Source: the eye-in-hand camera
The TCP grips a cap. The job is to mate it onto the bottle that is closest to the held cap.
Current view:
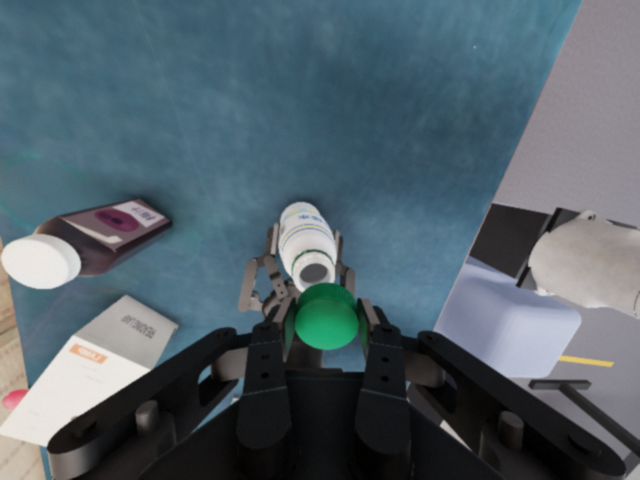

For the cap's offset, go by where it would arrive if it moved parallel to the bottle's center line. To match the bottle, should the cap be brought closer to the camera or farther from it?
Closer
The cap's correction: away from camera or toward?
Toward the camera.
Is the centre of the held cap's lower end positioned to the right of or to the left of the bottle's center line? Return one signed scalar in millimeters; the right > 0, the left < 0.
2.5
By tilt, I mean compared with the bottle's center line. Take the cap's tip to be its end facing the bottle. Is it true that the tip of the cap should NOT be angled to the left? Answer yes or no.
no
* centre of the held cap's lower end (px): [326, 308]
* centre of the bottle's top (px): [314, 277]
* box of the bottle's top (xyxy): [294, 258, 335, 296]
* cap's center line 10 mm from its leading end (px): [326, 318]
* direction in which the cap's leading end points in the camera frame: [0.03, -0.35, 0.94]
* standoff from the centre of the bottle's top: 33.7 mm
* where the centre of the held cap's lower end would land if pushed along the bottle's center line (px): [319, 283]
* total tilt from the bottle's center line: 10°
